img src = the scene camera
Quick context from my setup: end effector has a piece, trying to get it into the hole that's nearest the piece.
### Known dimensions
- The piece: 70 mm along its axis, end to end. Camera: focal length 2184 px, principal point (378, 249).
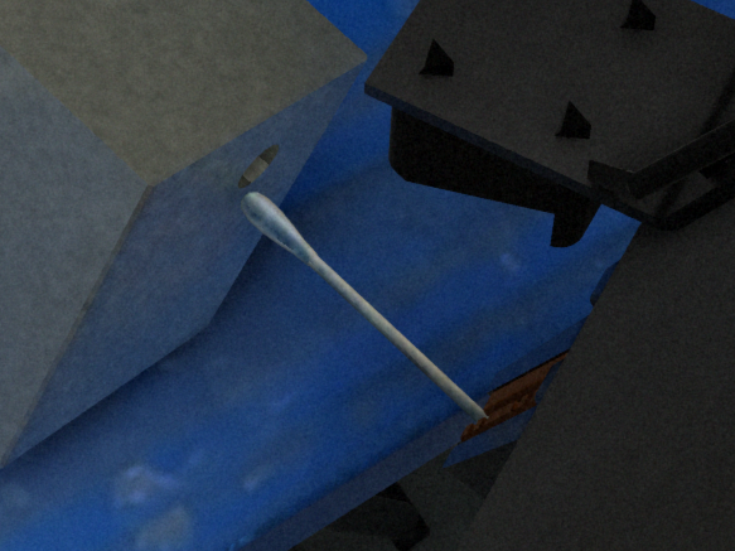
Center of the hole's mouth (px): (258, 166)
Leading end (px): (245, 196)
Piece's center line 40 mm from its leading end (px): (429, 368)
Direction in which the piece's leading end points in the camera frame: [-0.70, -0.64, 0.31]
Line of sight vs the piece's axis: 69 deg
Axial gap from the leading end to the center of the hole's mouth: 0.13 cm
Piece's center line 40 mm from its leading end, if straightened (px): (434, 373)
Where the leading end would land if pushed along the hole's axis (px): (239, 191)

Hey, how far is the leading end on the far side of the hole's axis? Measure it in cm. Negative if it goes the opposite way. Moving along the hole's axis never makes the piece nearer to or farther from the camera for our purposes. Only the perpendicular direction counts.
0.19

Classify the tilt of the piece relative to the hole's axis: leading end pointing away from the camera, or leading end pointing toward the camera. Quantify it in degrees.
Away, 7 deg

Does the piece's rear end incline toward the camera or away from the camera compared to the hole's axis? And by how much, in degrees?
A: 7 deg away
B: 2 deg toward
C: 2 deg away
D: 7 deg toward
D

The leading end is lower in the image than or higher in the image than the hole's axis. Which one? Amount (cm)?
Lower, 0.48 cm

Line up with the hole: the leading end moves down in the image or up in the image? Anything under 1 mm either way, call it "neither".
Up

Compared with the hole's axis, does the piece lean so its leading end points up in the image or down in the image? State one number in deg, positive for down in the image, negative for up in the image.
0

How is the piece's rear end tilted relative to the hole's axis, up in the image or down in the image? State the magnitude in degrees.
0 deg
